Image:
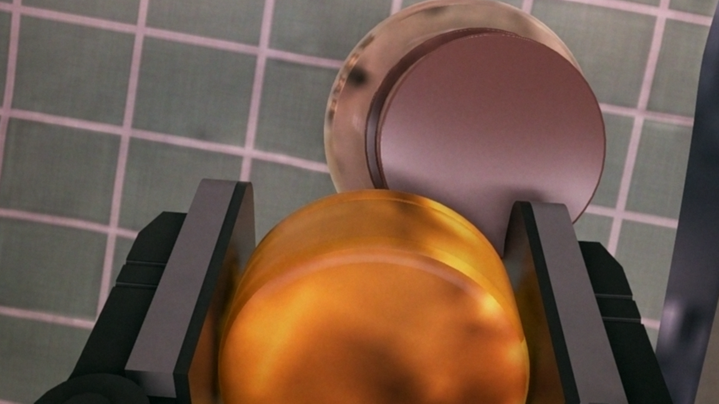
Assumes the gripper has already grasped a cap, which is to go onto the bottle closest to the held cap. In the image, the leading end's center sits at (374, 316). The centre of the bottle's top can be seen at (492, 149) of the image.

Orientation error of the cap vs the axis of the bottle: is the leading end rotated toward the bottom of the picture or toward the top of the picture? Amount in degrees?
14° up
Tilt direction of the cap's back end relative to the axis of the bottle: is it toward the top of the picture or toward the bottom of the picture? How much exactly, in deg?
14° down
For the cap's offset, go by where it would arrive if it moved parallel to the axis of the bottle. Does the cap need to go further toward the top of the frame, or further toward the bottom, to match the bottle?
Further toward the top
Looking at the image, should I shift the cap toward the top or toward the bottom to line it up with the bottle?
Shift it toward the top of the image.
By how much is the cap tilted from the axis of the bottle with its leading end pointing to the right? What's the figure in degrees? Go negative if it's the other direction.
+1
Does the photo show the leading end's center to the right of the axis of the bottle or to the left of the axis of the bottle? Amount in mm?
17.7 mm left
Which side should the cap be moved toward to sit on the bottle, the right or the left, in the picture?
right
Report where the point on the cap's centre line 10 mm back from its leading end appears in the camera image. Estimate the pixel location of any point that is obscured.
(373, 356)
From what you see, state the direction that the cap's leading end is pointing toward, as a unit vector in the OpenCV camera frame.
[0.02, -0.36, 0.93]
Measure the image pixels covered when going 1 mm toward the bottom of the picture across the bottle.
6.6
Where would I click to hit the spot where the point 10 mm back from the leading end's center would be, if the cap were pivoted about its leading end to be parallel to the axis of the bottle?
(375, 339)
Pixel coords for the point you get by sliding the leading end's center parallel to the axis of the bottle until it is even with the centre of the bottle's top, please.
(374, 300)
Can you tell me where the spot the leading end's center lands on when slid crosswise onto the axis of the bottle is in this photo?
(501, 153)
